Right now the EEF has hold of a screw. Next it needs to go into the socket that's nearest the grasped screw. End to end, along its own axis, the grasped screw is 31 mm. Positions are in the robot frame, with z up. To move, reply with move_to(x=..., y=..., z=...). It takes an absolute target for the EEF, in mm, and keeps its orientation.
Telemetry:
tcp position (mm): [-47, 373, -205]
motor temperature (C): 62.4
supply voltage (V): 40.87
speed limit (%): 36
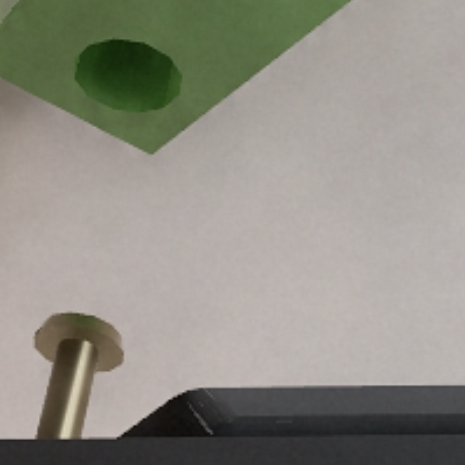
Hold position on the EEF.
move_to(x=-47, y=373, z=-205)
